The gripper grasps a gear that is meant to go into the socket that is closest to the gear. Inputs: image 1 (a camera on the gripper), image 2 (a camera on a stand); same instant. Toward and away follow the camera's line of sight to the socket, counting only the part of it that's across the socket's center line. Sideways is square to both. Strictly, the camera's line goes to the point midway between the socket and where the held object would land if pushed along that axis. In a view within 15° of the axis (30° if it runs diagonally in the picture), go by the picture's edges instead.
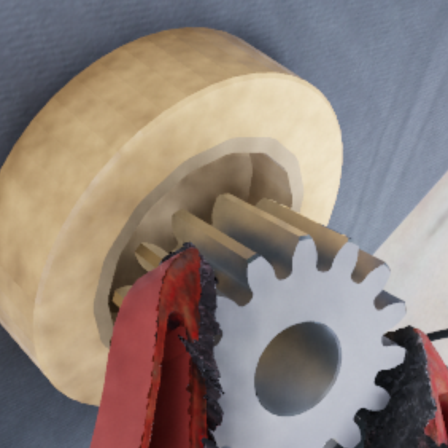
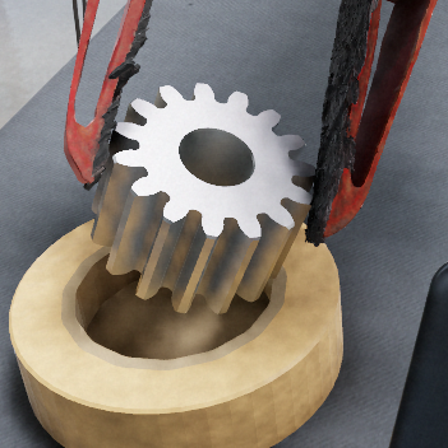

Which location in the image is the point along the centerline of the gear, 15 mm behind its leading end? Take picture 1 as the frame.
[264, 343]

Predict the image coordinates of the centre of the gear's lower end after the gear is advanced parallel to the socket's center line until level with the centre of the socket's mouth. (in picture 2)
[194, 276]

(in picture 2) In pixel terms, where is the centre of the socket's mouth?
[173, 289]

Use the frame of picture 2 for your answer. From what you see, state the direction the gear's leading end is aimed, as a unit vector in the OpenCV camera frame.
[-0.29, 0.63, 0.72]

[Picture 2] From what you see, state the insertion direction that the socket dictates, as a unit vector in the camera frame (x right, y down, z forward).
[0.08, 0.80, 0.60]

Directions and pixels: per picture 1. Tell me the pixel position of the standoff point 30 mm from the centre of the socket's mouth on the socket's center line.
[319, 354]

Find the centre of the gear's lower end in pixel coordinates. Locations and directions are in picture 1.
[221, 310]

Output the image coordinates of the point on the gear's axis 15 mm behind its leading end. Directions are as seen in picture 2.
[204, 189]

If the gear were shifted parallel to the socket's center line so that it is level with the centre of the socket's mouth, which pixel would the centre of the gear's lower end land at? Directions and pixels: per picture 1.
[181, 273]

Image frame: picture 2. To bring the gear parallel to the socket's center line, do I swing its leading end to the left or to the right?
right

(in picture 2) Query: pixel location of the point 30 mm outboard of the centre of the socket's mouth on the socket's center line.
[154, 177]

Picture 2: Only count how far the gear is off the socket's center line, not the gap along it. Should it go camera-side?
Yes.

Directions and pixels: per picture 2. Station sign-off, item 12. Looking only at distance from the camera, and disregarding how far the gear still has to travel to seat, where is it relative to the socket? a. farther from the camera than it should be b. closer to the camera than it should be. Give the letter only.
a

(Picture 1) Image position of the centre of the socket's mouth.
[206, 255]

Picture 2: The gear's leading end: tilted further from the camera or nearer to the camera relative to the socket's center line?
further

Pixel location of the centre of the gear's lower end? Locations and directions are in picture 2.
[187, 234]

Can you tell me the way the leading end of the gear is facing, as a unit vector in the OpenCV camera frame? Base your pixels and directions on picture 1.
[-0.48, -0.33, 0.81]

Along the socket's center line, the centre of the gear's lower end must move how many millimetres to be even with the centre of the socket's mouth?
11.7 mm
